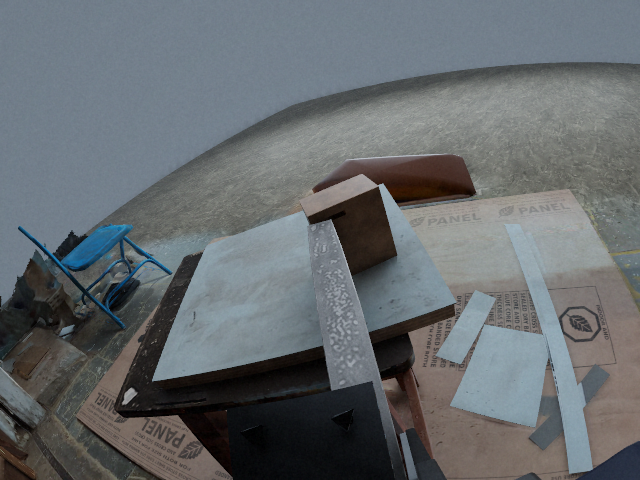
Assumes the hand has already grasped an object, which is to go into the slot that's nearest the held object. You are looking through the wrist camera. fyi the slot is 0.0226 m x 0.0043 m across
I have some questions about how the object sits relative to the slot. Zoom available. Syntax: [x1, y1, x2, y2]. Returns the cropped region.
[270, 200, 390, 320]
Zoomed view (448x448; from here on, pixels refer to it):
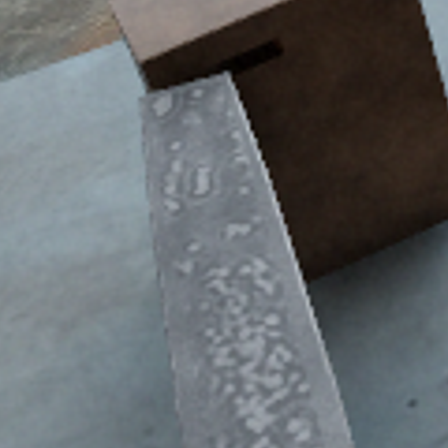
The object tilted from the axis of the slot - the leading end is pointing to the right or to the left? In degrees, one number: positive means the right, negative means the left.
3
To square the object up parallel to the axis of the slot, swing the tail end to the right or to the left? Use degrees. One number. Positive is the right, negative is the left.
3
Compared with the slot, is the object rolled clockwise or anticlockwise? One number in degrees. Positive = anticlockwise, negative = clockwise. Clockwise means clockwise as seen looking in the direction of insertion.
-4
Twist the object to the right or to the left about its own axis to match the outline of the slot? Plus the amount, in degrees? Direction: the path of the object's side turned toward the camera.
left, 4°
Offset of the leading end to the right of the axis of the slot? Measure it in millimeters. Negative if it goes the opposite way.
-11.5
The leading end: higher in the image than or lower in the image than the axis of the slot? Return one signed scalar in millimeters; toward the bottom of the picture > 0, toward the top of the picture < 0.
2.8
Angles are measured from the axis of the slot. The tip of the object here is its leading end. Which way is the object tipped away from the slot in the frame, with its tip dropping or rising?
rising
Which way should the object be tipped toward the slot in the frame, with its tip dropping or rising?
dropping
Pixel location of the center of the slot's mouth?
[234, 66]
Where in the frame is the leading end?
[185, 89]
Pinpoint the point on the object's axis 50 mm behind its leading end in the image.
[228, 271]
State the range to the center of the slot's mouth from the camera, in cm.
25.6 cm
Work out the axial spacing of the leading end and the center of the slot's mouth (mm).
3.4 mm
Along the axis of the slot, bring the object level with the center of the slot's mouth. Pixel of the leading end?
[181, 82]
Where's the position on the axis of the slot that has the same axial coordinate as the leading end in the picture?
[238, 72]
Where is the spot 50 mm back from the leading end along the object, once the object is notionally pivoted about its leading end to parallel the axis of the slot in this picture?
[249, 202]
